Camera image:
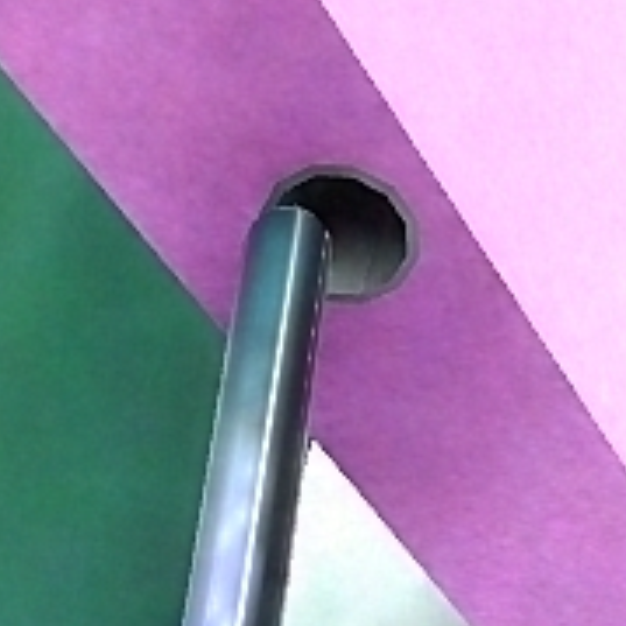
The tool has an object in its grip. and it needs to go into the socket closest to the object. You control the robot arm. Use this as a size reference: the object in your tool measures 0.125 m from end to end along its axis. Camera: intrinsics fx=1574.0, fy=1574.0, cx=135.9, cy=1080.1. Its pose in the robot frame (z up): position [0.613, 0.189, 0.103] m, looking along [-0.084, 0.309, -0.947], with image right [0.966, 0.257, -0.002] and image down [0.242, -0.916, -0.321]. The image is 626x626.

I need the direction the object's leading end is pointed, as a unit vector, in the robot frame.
[-0.12, 0.99, -0.01]

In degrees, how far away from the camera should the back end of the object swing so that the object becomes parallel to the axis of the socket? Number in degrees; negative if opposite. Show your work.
Leading end at (290,232)
20 mm back along its center line: (253,487)
If it were straight, that would be at (214,483)
The difference has a component of 5.6 px nearer to the camera
At about 11.25 px/mm, that's 5.6 / 11.25 = 0.5 mm
Its back end leans asin(0.5 / 20) = 1° that way, so its leading end points further from the camera
Answer: 1

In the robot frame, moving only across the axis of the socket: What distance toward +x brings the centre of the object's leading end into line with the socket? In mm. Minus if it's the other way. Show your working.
Move to the right ≈ 3.1 mm, along [0.99, 0.00, -0.13]
Move further from the camera ≈ 1.3 mm, along [-0.13, 0.00, -0.99]
x: 3.1 × 0.99 + 1.3 × -0.13 = 2.9 mm
Answer: 2.9

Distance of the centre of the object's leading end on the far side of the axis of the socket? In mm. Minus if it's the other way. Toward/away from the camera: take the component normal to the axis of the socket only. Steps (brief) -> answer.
Leading end at (290,232), socket at (338,237)
Gap along the axis ≈ 2.2 mm
Pushed straight in, it lands at (297,207)
Its miss has a component of 16.3 px nearer to the camera
Scale that way ≈ 12.98 px/mm
Offset = 16.3 / 12.98 = 1.3 mm
Answer: -1.3

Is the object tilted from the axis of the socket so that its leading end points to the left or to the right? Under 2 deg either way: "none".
Left

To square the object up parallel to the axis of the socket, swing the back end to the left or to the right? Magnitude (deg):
Left, 7 deg

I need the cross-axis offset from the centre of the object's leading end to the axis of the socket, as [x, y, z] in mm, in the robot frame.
[2.9, 0.0, -1.7]

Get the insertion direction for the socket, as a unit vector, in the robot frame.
[0.00, 1.00, 0.00]
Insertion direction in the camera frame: [0.26, -0.92, 0.31]
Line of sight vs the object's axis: 42 deg
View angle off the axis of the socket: 43 deg
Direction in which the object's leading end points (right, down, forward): [0.14, -0.93, 0.33]
